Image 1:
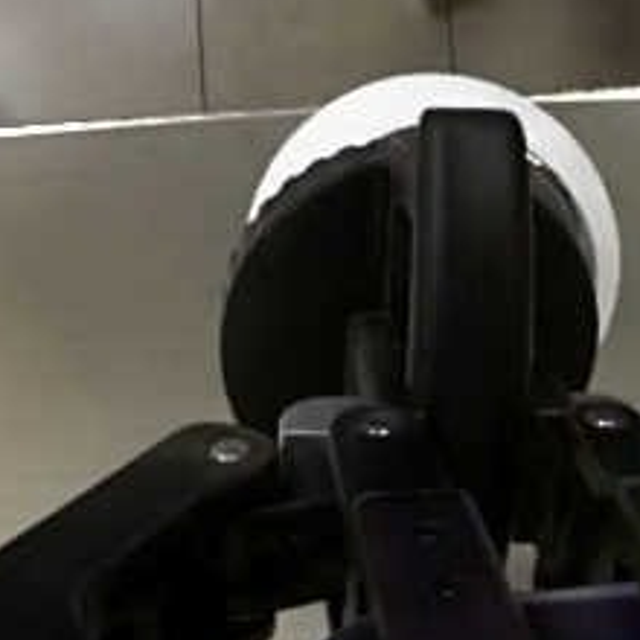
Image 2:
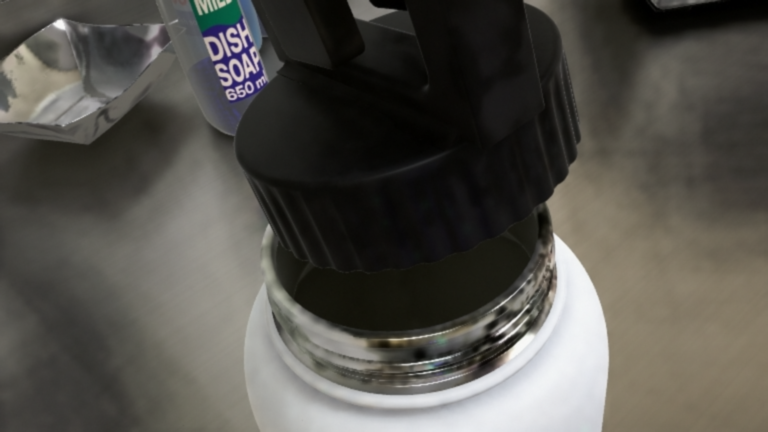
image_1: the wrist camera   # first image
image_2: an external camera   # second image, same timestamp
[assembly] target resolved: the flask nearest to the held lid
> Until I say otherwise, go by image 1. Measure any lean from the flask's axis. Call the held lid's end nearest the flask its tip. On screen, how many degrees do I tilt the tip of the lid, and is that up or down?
9°, down
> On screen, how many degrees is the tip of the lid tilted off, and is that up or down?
9°, up
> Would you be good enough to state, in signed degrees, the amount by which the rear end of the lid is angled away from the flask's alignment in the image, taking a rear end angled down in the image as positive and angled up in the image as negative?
+9°
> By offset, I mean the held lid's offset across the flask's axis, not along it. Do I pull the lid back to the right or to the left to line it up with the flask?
right
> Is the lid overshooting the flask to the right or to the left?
left
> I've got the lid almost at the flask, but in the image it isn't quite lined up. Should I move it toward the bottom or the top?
top
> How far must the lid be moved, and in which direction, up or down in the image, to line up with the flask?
4.9 mm up
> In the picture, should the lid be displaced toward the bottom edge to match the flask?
No
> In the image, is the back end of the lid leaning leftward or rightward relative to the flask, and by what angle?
Rightward, 7°
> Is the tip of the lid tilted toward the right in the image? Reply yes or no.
no
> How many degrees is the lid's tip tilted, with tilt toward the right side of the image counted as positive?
-7°
